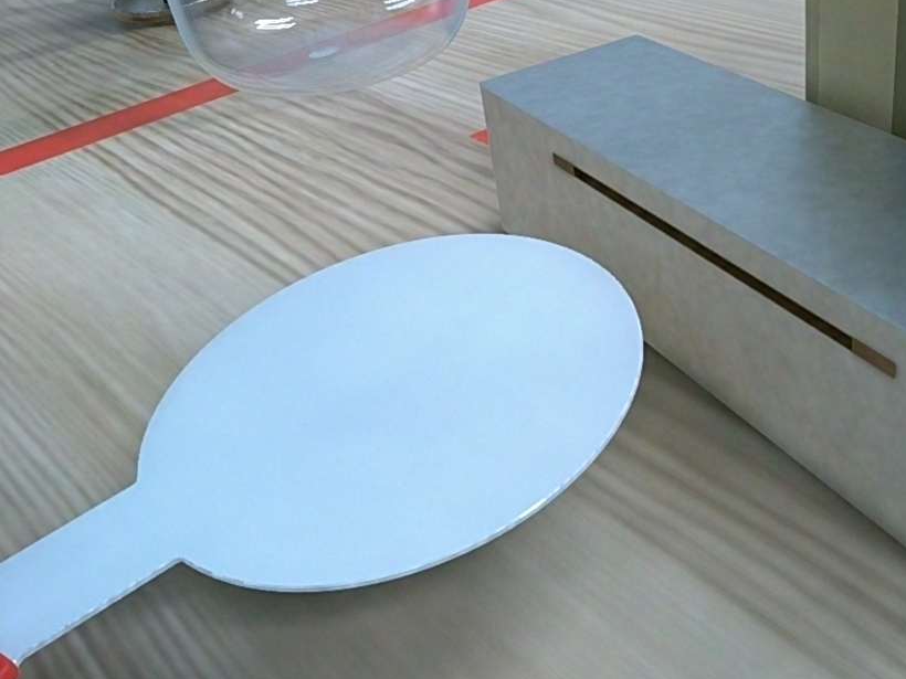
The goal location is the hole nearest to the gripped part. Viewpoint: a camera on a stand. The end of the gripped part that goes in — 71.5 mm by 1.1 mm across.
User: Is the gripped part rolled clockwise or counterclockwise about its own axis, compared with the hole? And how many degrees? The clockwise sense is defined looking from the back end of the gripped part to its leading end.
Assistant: 0°
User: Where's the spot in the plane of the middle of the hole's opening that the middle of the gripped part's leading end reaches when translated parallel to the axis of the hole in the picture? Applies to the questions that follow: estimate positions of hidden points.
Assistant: [683, 222]
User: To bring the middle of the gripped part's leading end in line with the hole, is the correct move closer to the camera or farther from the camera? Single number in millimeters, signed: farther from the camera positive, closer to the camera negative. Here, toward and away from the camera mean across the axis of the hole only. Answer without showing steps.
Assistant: 0.5
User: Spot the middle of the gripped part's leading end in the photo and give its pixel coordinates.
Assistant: [588, 259]
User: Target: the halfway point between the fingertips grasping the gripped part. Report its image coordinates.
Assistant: [12, 639]
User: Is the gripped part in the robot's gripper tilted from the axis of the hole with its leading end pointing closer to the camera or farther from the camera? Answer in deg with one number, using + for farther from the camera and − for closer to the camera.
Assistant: 1
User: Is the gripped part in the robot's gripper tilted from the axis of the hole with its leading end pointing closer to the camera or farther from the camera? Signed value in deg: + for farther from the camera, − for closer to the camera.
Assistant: 1
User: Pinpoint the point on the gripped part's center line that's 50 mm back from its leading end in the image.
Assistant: [299, 434]
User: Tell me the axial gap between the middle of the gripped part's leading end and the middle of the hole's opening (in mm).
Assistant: 17.8 mm
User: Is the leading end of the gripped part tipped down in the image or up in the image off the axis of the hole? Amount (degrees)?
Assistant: Up, 9°
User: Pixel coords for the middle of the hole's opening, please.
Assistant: [689, 242]
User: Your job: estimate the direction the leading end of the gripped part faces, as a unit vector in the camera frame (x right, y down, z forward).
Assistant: [0.79, -0.50, 0.36]
